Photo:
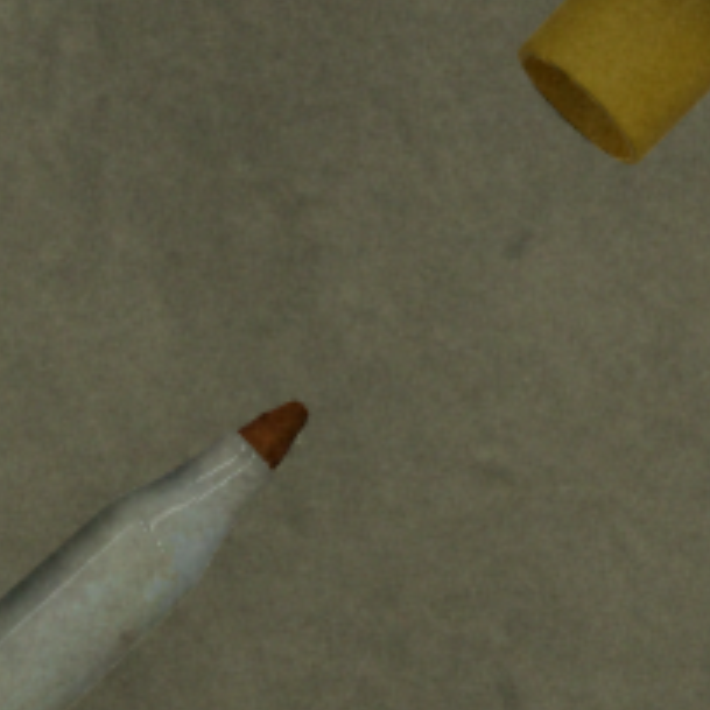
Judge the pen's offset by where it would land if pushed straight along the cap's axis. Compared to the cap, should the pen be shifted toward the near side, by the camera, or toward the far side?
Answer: Toward the far side, 2.6 mm.
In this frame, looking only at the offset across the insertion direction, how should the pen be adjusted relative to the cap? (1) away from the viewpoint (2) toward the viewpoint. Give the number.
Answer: 1
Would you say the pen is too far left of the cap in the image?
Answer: No
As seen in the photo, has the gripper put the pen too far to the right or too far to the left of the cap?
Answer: It has put it too far to the right.
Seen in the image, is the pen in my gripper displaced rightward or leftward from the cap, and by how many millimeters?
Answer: Rightward, 0.6 mm
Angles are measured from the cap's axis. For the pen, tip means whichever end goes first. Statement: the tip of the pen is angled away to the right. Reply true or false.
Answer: true
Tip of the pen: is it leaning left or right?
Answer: Right.
